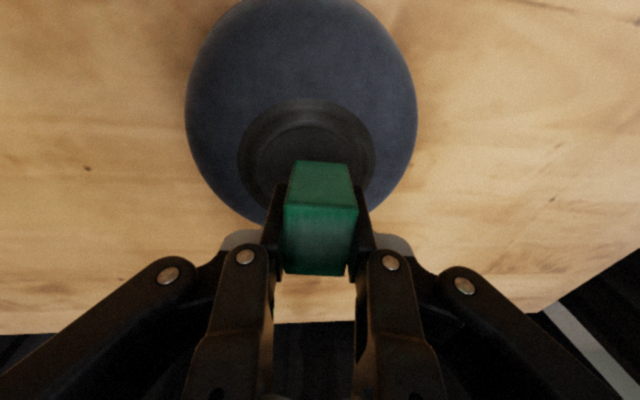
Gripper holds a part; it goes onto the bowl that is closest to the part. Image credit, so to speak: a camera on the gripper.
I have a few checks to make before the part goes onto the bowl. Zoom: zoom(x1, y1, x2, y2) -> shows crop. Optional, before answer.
zoom(190, 60, 440, 310)
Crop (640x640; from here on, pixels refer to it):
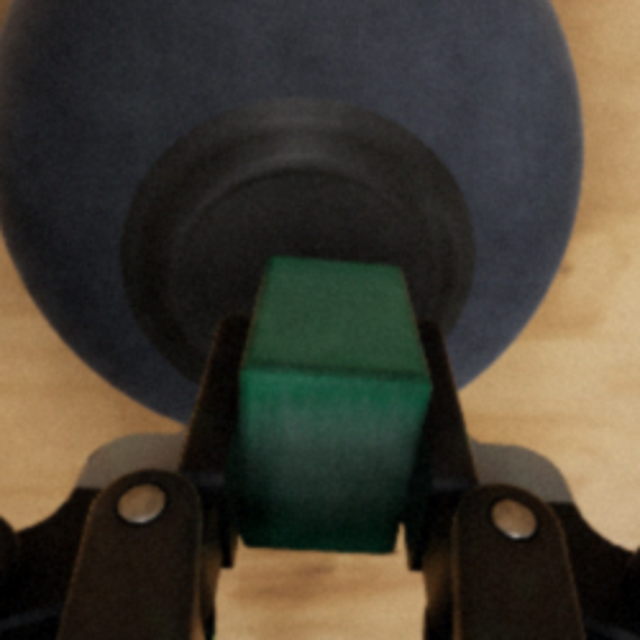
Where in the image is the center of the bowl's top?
(303, 290)
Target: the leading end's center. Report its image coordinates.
(327, 339)
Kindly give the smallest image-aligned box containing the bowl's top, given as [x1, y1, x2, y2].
[150, 140, 449, 398]
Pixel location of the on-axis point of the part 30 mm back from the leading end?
(326, 436)
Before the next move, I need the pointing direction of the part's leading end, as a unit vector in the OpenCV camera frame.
[-0.01, -0.54, 0.84]
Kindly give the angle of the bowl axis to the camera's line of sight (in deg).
31°
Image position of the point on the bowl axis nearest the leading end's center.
(306, 332)
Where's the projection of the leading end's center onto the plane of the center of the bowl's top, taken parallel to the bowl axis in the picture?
(322, 297)
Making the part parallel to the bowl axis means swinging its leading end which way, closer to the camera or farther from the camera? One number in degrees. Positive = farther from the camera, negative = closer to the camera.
-6
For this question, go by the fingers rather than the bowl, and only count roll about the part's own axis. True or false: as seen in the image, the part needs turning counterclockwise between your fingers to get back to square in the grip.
True
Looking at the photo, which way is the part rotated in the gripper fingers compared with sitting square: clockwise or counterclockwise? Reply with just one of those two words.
clockwise
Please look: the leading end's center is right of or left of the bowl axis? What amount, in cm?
right, 0.4 cm
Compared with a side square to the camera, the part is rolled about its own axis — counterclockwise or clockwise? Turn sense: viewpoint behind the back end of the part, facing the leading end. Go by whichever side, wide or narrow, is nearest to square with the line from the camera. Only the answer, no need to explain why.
clockwise
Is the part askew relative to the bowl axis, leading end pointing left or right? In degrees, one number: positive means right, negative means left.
4
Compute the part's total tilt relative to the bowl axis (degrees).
7°
